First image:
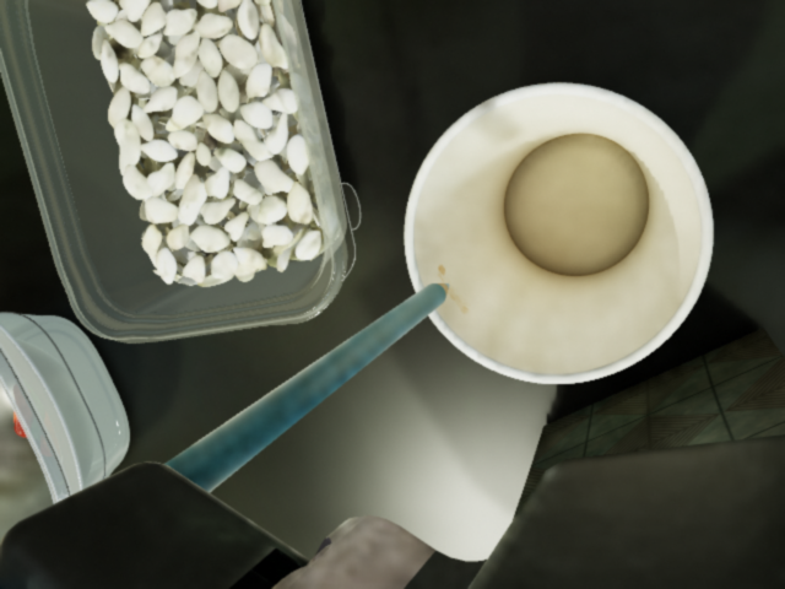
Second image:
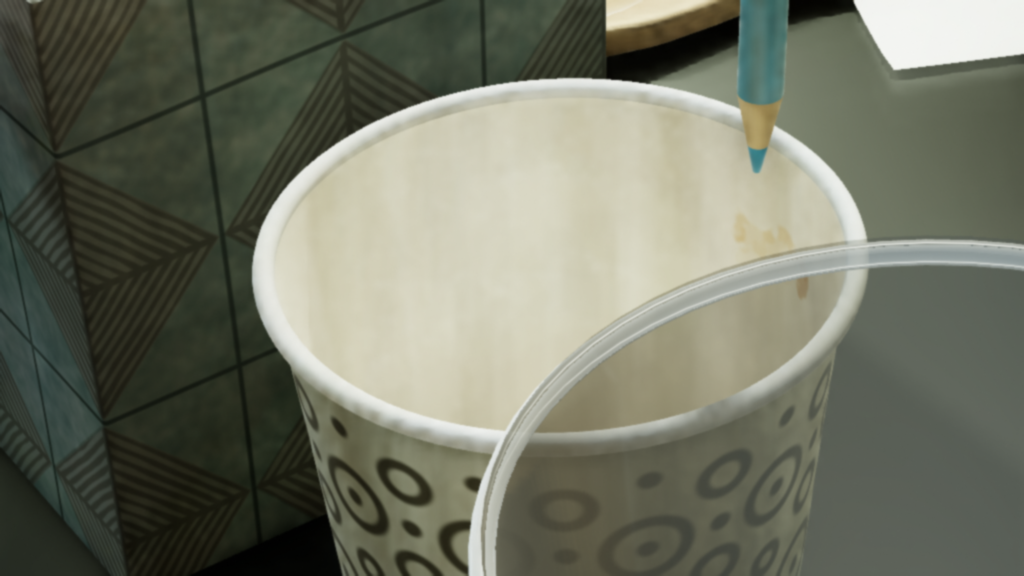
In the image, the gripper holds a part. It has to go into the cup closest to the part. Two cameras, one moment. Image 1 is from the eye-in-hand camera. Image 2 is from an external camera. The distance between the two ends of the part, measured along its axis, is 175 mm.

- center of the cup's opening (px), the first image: [547, 240]
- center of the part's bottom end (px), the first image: [447, 285]
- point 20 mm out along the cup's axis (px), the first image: [539, 251]
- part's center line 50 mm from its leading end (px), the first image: [393, 325]
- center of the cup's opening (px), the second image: [559, 244]
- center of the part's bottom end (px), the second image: [756, 172]
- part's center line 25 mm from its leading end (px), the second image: [763, 29]
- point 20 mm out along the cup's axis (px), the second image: [555, 131]
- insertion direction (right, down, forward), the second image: [0.04, 0.79, 0.61]
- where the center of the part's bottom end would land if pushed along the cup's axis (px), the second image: [756, 176]
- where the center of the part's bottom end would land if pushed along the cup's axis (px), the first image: [448, 284]
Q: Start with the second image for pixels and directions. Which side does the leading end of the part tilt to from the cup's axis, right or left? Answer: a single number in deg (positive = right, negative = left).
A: -1
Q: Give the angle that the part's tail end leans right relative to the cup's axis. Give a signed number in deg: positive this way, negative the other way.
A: 1
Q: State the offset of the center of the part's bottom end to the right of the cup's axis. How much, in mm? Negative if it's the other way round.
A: 29.0
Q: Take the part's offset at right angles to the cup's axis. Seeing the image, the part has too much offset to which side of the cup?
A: The right
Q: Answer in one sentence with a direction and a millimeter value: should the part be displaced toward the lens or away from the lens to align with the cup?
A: It should be displaced 16.6 mm toward the lens.
